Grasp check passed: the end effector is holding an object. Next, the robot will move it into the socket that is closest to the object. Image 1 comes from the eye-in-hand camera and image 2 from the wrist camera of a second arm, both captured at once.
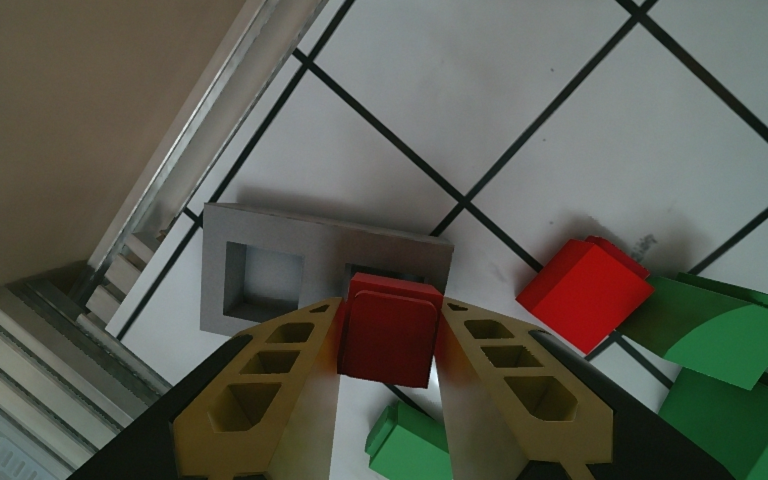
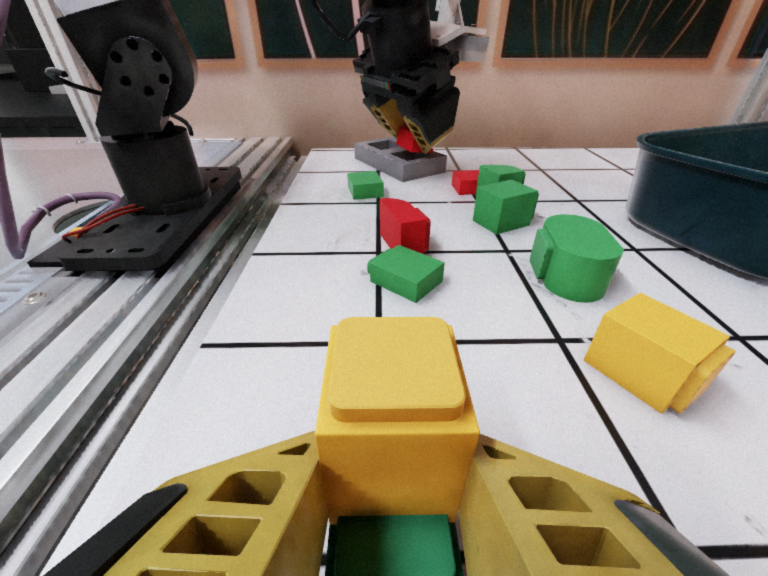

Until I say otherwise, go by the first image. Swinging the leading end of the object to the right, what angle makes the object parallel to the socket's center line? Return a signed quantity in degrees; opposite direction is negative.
4
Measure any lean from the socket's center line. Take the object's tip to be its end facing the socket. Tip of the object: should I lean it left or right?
Right.
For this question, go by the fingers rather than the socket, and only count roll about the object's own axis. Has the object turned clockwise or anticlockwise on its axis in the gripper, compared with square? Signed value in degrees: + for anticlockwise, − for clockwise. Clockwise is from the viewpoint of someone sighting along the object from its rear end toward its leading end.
-10
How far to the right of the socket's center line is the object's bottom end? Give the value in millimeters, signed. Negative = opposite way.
3.8
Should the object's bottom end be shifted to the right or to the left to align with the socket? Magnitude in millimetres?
Left, 3.8 mm
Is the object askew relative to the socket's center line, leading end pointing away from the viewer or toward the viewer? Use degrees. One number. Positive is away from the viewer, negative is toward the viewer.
10
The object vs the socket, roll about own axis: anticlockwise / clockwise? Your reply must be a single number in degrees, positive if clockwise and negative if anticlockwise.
0
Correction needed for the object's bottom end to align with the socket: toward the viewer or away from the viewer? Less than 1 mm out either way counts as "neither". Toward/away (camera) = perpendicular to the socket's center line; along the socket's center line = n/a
Away
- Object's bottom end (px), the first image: [387, 316]
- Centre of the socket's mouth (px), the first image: [380, 309]
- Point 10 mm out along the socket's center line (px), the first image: [377, 320]
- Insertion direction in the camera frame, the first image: [0.10, -0.15, 0.98]
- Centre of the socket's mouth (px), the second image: [410, 154]
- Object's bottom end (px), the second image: [414, 148]
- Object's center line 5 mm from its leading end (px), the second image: [414, 143]
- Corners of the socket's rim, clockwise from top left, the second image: [389, 153], [414, 149], [432, 155], [407, 160]
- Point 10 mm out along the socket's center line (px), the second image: [411, 145]
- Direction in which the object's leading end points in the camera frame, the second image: [-0.18, 0.81, 0.56]
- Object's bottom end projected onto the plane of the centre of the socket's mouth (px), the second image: [413, 155]
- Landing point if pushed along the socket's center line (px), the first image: [389, 308]
